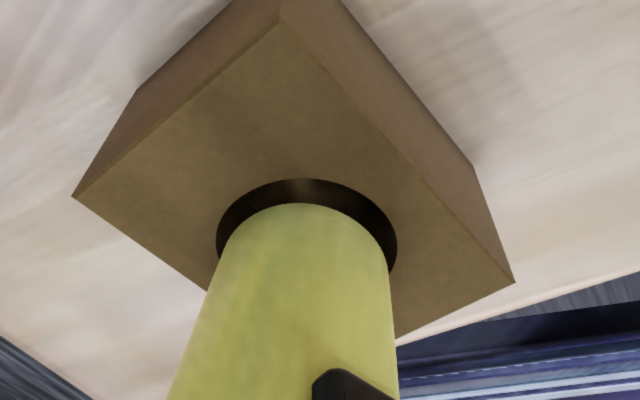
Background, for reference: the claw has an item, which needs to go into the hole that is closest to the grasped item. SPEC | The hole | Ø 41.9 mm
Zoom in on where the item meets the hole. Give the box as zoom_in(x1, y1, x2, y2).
zoom_in(140, 60, 480, 400)
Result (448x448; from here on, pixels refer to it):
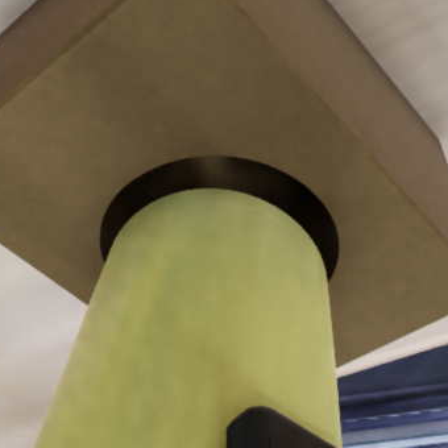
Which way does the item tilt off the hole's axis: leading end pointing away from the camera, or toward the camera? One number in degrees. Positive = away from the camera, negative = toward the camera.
10
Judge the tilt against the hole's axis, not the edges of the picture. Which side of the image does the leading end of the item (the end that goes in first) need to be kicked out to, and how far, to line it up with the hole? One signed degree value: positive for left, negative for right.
2°
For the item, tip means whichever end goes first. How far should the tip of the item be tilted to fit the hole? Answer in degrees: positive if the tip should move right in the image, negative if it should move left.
-2°
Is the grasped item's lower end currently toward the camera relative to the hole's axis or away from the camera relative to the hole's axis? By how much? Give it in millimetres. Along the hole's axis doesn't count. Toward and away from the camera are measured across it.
3.6 mm away
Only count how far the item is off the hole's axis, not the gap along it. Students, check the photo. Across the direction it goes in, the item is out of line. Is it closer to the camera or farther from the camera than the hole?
Farther
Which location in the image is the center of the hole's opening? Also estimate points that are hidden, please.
[219, 251]
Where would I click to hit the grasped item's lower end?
[217, 283]
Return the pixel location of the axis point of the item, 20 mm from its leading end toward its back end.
[207, 364]
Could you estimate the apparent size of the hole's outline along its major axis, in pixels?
240
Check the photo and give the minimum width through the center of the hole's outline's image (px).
171
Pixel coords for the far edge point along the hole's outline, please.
[215, 329]
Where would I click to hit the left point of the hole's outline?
[99, 245]
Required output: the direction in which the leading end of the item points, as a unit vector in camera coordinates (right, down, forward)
[0.05, -0.48, 0.88]
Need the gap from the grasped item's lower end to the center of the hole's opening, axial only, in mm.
4.3
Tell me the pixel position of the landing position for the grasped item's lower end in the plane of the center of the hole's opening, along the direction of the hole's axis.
[218, 265]
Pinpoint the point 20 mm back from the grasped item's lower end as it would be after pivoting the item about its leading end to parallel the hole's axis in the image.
[212, 379]
